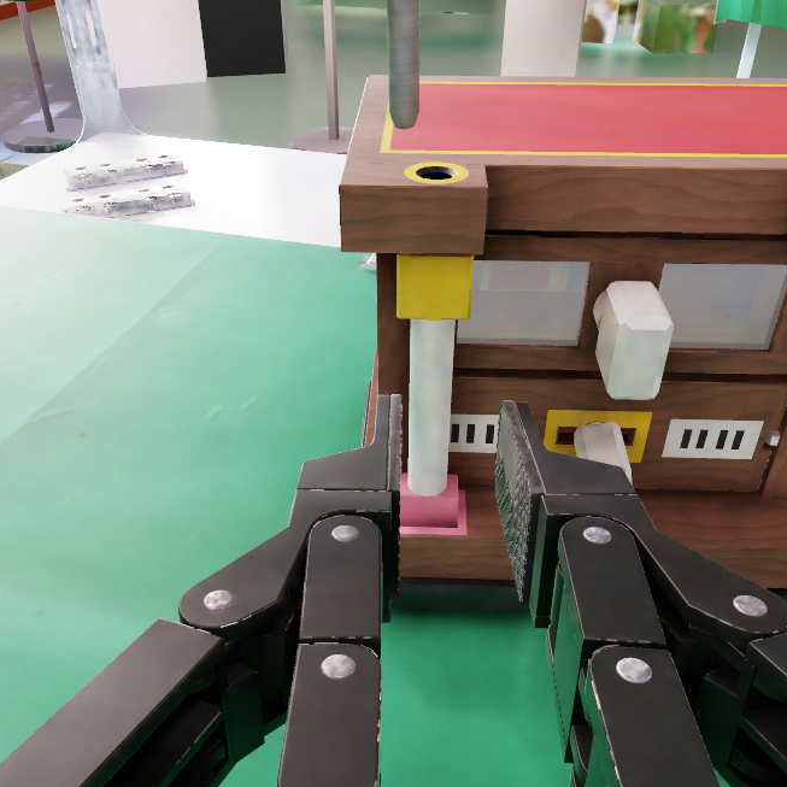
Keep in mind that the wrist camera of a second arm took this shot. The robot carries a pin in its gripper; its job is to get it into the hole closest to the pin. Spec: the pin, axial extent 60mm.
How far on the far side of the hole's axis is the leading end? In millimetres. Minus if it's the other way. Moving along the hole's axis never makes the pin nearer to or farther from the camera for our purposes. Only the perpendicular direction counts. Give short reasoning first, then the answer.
Leading end at (404, 126), hole at (436, 172)
Gap along the axis ≈ 8.1 mm
Pushed straight in, it lands at (404, 168)
Its miss has a component of 3.9 px further from the camera
Scale that way ≈ 1.65 px/mm
Offset = 3.9 / 1.65 = 2.4 mm
=> 2.4
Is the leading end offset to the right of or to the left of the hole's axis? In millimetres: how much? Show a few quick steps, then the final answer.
Leading end at (404, 126), hole at (436, 172)
Gap along the axis ≈ 8.1 mm
Pushed straight in, it lands at (404, 168)
Its miss has a component of 32.3 px to the left
Scale that way ≈ 4.95 px/mm
Offset = 32.3 / 4.95 = 6.5 mm
=> Left, 6.5 mm
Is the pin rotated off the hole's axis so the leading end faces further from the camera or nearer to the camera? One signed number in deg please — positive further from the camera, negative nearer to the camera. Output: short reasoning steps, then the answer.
If it were straight, the pin would be seen about 74° from end-on
It's seen about 73° from end-on
Its top leans 74 - 73 = 1° nearer to the camera, so its leading end points further from the camera
=> 1
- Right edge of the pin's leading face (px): (417, 126)
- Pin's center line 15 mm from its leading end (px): (403, 43)
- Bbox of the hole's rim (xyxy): [418, 166, 454, 178]
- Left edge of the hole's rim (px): (418, 172)
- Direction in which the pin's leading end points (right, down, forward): [0.03, 0.78, 0.62]
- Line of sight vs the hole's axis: 72 deg
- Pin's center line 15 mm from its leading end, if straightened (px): (405, 43)
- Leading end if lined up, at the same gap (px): (437, 130)
